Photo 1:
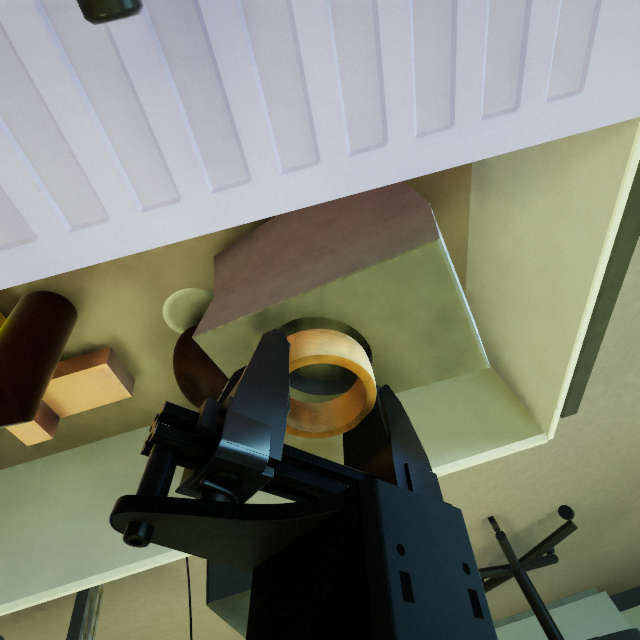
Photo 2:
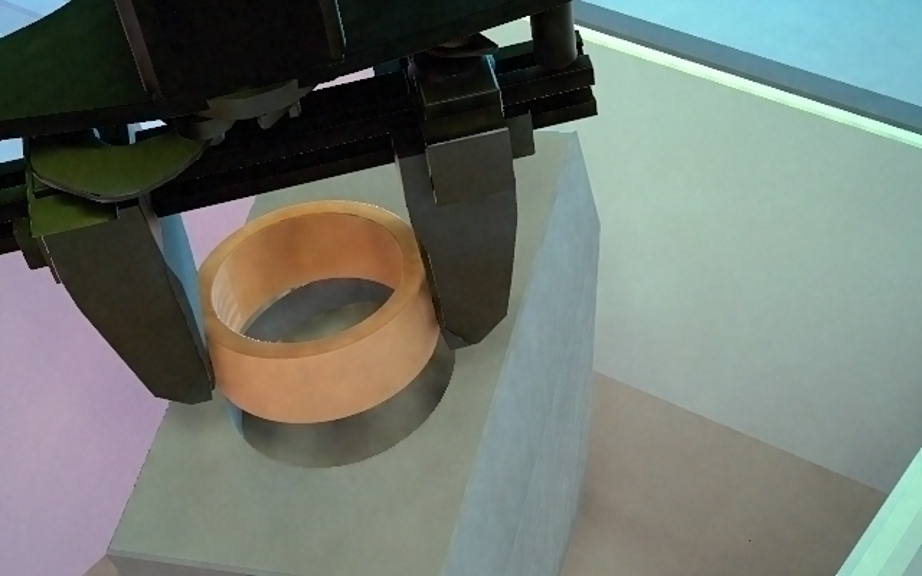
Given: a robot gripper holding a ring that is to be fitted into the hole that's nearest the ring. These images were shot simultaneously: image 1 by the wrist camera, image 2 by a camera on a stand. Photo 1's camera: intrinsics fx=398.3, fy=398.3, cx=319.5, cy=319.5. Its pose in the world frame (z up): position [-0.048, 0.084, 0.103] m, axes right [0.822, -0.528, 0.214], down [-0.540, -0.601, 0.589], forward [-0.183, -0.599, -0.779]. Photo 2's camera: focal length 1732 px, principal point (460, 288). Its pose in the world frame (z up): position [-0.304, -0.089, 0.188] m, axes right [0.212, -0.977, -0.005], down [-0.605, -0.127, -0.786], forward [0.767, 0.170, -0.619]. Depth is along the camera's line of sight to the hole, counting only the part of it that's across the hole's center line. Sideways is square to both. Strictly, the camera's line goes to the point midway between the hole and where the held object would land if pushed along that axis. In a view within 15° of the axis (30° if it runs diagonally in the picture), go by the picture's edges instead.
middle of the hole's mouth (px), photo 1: (319, 359)
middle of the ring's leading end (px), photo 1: (316, 371)
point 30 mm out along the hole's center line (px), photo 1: (309, 420)
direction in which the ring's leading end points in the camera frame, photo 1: [-0.08, -0.55, 0.83]
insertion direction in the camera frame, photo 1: [0.10, -0.61, 0.79]
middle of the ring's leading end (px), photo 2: (325, 340)
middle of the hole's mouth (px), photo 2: (339, 365)
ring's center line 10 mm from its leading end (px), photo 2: (313, 297)
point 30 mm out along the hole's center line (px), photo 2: (288, 259)
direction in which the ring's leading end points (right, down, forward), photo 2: [0.15, 0.74, 0.65]
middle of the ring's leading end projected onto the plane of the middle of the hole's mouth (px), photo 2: (337, 365)
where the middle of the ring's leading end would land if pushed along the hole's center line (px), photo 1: (318, 358)
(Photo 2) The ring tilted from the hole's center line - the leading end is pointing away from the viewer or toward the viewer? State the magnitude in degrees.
8 degrees toward
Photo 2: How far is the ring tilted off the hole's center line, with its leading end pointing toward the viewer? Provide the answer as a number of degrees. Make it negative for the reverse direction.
8
